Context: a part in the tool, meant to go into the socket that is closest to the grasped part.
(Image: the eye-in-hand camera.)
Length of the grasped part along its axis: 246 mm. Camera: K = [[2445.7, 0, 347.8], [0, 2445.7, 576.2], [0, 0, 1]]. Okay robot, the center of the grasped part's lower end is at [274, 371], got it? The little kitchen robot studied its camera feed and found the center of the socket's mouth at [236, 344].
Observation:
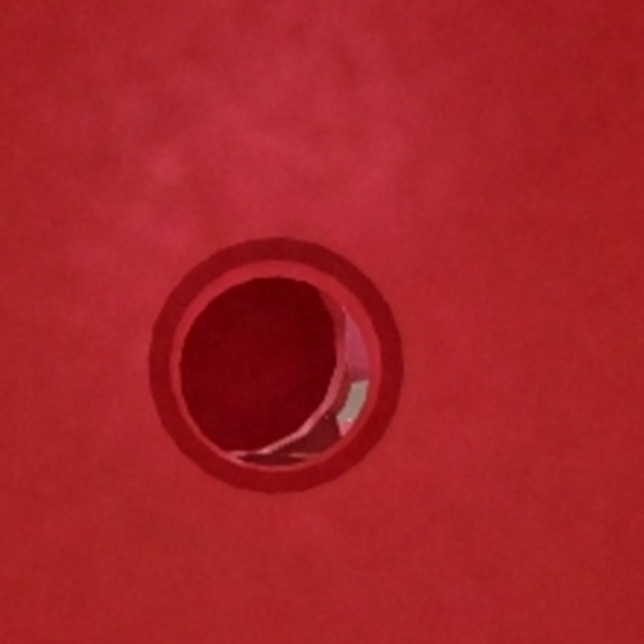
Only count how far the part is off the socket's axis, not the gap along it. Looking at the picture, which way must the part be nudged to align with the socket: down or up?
Up

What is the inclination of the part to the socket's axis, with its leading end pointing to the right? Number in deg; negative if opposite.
+1
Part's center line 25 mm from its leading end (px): [276, 366]
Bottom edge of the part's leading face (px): [274, 466]
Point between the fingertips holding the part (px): [287, 568]
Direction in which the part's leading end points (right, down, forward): [-0.04, -0.07, 1.00]

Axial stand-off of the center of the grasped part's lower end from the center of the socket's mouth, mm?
Hard to tell from nearly end-on: probably 0 to 8 mm. A side view would settle it.
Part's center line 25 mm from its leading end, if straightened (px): [281, 367]
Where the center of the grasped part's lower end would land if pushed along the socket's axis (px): [273, 372]
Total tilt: 1°
